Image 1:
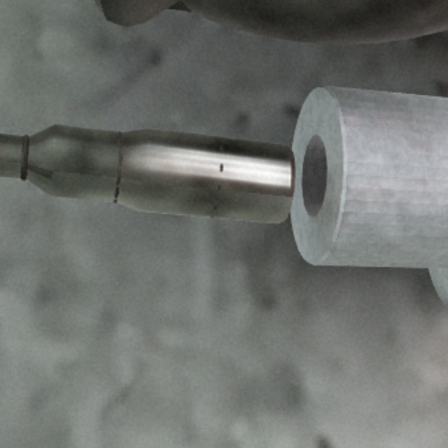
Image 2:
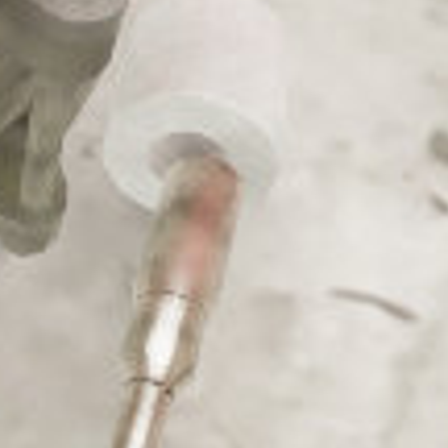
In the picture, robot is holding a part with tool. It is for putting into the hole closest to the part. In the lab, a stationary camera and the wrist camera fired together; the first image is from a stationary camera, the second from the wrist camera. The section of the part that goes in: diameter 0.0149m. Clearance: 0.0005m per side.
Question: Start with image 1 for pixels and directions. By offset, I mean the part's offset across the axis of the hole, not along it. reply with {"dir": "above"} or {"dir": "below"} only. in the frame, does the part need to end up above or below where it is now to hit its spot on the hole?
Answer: {"dir": "above"}
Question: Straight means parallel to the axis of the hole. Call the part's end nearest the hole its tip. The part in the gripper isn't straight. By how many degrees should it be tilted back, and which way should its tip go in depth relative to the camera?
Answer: 3°, tip away from the camera
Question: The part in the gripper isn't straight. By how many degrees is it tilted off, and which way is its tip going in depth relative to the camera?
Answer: 3°, tip toward the camera
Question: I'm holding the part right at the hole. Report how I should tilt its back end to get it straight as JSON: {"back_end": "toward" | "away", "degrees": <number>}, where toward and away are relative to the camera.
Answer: {"back_end": "toward", "degrees": 3}
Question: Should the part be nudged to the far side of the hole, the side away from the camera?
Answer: Yes
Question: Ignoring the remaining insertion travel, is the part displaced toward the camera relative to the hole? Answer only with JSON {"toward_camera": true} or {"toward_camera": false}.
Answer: {"toward_camera": true}
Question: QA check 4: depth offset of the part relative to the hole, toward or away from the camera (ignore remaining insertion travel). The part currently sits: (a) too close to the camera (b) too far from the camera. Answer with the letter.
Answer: a
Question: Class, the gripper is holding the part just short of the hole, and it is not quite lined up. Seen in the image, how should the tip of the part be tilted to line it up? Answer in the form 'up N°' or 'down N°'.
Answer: up 3°
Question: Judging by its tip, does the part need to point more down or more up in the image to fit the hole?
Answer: up
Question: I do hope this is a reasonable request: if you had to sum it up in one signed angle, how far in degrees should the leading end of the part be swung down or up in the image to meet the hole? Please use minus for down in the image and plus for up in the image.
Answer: +3°
